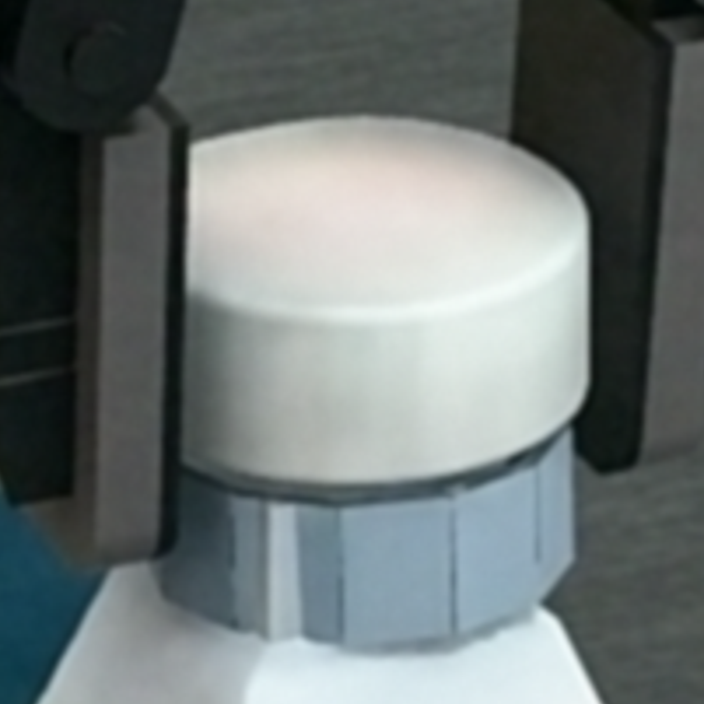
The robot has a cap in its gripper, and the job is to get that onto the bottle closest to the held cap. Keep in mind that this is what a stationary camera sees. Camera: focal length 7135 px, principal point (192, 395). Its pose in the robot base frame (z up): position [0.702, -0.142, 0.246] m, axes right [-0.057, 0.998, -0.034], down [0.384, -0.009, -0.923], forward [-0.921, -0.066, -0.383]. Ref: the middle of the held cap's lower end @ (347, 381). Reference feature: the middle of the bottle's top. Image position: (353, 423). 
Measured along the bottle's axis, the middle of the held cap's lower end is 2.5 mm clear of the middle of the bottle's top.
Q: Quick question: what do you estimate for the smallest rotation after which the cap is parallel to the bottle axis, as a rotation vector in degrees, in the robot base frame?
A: [2, -3, 0]
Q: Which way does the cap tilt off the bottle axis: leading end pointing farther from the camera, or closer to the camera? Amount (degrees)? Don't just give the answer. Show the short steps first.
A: Leading end at (347, 381)
10 mm back along its center line: (348, 259)
If it were straight, that would be at (344, 257)
The difference has a component of 2.3 px closer to the camera
At about 4.92 px/mm, that's 2.3 / 4.92 = 0.5 mm
Its top leans asin(0.5 / 10) = 3° that way, so its leading end points farther from the camera
Answer: Farther, 3 degrees
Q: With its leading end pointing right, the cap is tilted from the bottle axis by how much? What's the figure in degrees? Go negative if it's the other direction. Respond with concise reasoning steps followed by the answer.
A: Leading end at (347, 381)
10 mm back along its center line: (348, 259)
If it were straight, that would be at (344, 257)
The difference has a component of 3.5 px right
At about 13.47 px/mm, that's 3.5 / 13.47 = 0.3 mm
Its top leans asin(0.3 / 10) = 2° that way, so its leading end points left
Answer: -2
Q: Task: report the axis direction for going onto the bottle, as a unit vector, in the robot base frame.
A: [0.00, 0.00, -1.00]
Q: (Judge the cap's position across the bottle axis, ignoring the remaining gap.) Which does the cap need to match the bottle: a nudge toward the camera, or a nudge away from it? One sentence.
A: It needs a nudge toward the camera.
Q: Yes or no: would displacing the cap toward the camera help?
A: Yes
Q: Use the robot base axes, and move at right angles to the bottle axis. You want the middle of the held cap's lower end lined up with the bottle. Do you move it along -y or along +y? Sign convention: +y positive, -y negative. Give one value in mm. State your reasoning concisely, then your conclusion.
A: Move right ≈ 0.3 mm, along [-0.05, 1.00, 0.00]
Move farther from the camera ≈ -2.2 mm, along [-1.00, -0.05, 0.00]
y: 0.3 × 1.0 + -2.2 × -0.05 = 0.4 mm
Answer: 0.4
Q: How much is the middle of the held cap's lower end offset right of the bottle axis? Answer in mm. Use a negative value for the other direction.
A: -0.3
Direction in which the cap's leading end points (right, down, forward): [0.01, 0.90, 0.43]
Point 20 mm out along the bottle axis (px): (346, 173)
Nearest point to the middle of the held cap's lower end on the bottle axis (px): (352, 392)
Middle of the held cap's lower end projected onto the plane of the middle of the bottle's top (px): (348, 412)
